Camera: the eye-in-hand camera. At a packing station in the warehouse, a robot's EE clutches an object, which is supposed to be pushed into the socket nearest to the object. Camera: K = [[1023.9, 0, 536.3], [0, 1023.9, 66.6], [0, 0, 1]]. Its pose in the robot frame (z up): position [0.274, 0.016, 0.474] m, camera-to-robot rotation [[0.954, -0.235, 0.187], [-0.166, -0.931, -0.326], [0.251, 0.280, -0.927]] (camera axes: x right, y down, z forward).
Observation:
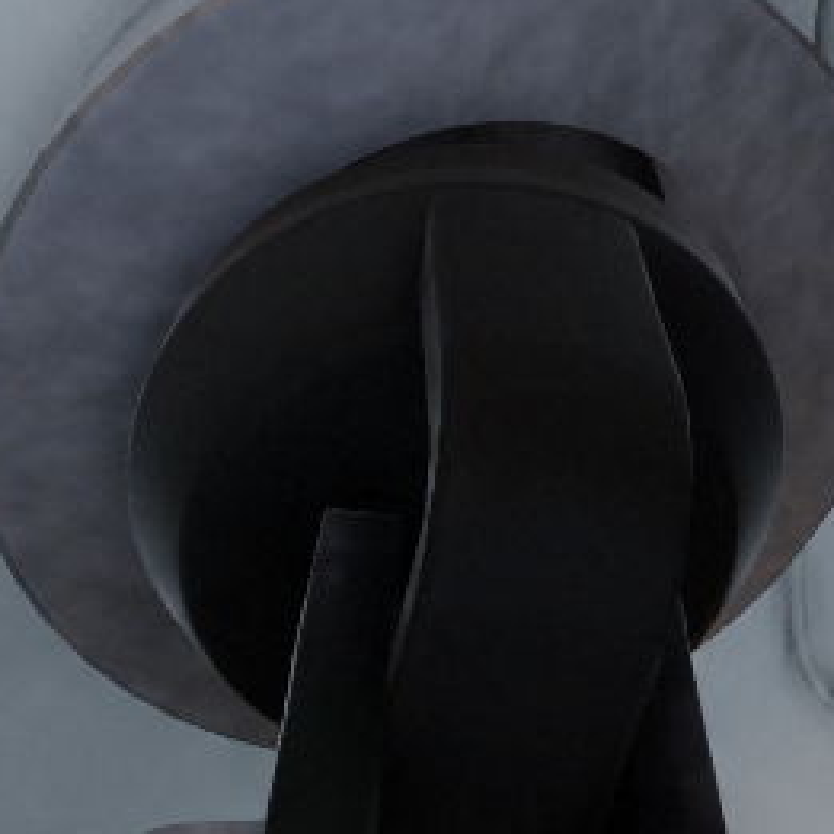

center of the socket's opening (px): (486, 387)
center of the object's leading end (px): (463, 418)
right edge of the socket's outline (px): (745, 287)
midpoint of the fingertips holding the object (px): (479, 598)
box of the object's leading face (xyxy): [155, 142, 753, 653]
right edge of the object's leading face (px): (751, 336)
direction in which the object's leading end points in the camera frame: [-0.09, -0.29, 0.95]
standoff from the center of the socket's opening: 7.2 mm
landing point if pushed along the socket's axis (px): (453, 386)
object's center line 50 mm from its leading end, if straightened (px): (574, 776)
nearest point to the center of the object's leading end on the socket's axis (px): (498, 418)
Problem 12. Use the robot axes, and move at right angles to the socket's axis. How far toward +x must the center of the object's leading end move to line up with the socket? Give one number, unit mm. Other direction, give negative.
+4.3
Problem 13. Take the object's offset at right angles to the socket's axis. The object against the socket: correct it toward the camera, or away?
away
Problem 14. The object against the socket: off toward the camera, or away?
toward the camera
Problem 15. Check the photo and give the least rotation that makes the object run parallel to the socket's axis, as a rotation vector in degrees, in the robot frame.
[1, 9, 0]
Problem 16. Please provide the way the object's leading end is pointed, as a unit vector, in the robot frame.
[0.16, -0.03, -0.99]
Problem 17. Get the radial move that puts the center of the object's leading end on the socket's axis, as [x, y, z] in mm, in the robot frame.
[4.3, -1.7, 0.0]
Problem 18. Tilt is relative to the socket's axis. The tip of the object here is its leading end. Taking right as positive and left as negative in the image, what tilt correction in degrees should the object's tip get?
-9.1°
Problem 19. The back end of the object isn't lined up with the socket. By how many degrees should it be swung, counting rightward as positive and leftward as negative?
+9.1°
